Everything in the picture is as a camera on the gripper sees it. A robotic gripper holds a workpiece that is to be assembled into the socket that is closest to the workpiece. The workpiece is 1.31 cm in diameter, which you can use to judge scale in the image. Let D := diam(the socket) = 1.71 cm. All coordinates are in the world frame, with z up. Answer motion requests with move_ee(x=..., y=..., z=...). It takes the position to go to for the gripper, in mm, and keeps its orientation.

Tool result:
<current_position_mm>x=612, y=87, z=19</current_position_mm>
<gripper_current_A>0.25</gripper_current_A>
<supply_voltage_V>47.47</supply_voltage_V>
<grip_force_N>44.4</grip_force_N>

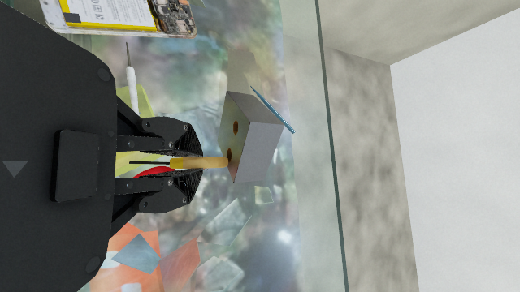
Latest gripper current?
0.25 A
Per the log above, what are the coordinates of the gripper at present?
x=612, y=87, z=19
